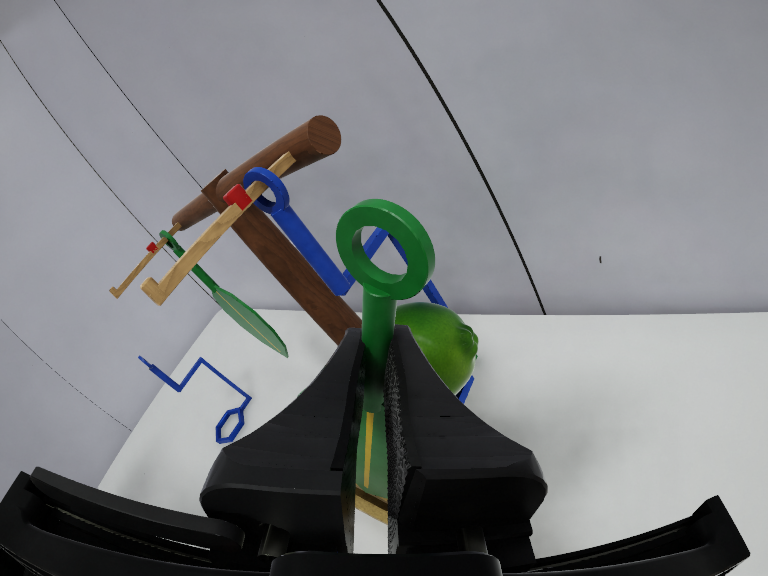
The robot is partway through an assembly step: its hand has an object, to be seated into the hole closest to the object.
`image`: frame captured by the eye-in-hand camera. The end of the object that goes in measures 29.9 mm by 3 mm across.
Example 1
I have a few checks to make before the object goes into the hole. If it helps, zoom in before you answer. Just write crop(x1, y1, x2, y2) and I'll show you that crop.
crop(300, 420, 420, 540)
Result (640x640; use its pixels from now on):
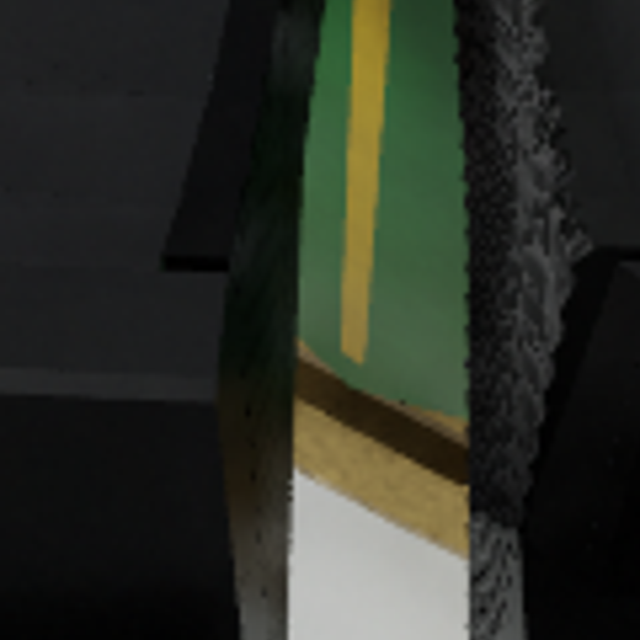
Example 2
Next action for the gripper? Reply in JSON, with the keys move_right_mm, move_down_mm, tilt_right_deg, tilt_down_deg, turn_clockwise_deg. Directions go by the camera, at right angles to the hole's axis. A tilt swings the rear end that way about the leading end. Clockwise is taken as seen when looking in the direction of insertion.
{"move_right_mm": -0.3, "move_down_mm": 2.5, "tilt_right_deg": -1, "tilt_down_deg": 12, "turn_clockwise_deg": -4}
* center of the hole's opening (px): [355, 404]
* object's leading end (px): [357, 378]
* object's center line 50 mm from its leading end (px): [367, 229]
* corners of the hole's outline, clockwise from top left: [248, 318], [488, 447], [465, 488], [223, 357]
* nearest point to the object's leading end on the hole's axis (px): [355, 398]
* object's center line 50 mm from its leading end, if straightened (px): [357, 330]
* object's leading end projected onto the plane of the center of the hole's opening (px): [357, 384]
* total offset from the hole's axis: 2.5 mm
